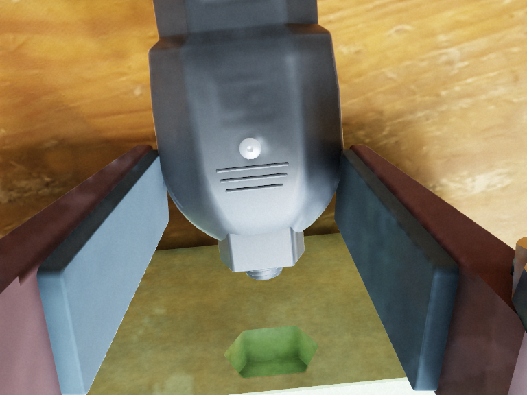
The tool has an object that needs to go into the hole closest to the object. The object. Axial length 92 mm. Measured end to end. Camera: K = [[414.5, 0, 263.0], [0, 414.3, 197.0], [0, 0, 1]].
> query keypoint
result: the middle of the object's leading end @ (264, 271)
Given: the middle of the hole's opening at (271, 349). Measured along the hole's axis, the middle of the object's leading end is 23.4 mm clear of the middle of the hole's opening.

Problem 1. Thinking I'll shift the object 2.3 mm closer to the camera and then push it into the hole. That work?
Yes. It's already straight, so go ahead.
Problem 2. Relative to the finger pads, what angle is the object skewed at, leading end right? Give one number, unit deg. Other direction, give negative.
+5.7
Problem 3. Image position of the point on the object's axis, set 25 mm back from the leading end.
(254, 183)
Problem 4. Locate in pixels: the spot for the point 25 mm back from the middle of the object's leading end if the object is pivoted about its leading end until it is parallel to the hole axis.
(255, 182)
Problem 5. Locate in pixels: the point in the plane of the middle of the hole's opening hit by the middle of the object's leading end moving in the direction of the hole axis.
(271, 344)
